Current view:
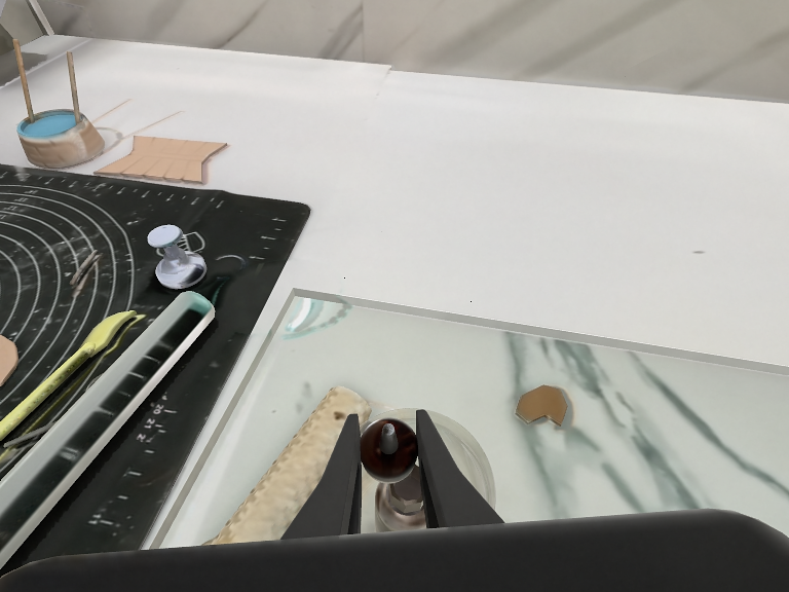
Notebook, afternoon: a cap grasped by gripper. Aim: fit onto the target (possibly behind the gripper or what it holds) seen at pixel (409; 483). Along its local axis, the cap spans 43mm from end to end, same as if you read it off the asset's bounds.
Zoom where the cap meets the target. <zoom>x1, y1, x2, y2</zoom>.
<zoom>290, 330, 490, 530</zoom>
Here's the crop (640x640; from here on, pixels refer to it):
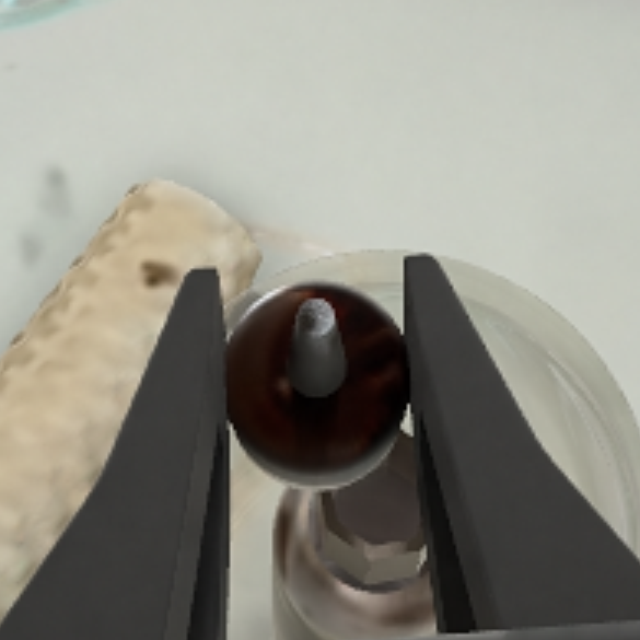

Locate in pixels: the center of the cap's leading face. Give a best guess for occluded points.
(317, 397)

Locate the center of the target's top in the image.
(382, 490)

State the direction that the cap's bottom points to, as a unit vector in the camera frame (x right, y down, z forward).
[-0.01, 0.49, 0.87]

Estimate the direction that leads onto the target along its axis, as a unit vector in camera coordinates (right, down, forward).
[-0.03, 0.66, 0.75]

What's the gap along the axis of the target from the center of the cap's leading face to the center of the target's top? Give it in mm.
11.7 mm

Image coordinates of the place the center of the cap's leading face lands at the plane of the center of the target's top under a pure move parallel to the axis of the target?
(315, 434)

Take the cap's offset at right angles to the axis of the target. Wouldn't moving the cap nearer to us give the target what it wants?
Yes

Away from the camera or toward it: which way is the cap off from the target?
away

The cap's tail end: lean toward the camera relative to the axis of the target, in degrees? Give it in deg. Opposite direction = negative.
12
